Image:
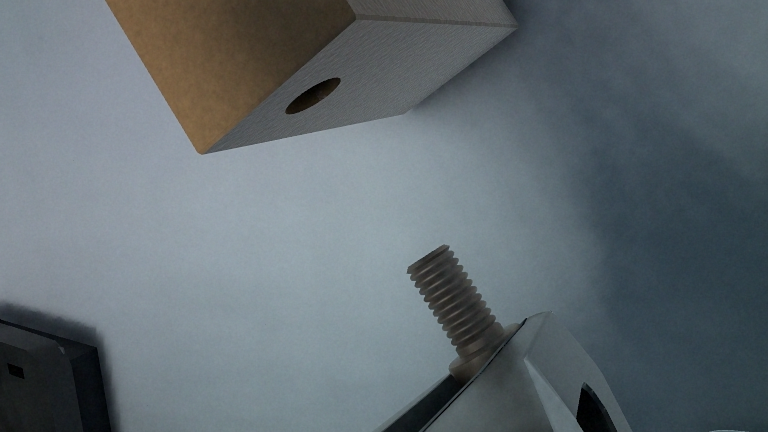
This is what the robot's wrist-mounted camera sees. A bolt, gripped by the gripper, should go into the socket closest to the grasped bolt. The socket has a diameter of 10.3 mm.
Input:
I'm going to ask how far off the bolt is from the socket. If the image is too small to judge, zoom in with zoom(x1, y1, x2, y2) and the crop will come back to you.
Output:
zoom(160, 12, 580, 432)
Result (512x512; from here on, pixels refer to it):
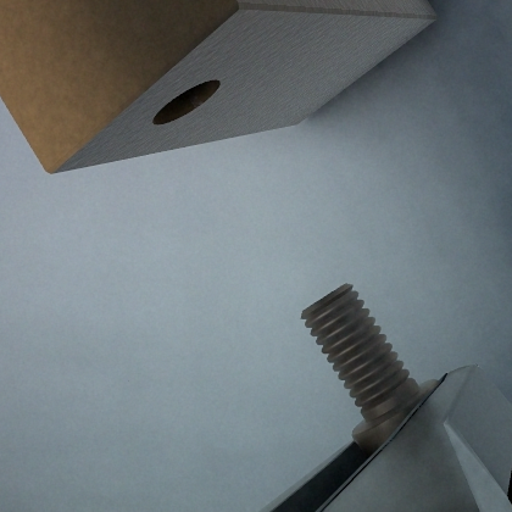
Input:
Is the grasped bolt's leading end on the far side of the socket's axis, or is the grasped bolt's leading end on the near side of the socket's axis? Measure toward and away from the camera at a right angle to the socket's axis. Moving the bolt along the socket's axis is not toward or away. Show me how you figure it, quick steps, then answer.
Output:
Leading end at [323, 297], socket at [186, 102]
Gap along the axis ≈ 31.2 mm
Pushed straight in, it lands at [195, 91]
Its miss has a component of 5.0 px to the near side
Scale that way ≈ 1.99 px/mm
Offset = 5.0 / 1.99 = 2.5 mm
=> Near side
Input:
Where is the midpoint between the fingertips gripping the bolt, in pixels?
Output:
[437, 433]
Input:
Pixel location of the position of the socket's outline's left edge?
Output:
[153, 123]
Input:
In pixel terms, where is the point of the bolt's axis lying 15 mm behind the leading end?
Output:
[389, 398]
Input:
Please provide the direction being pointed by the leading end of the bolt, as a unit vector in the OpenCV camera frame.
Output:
[-0.54, -0.84, 0.09]
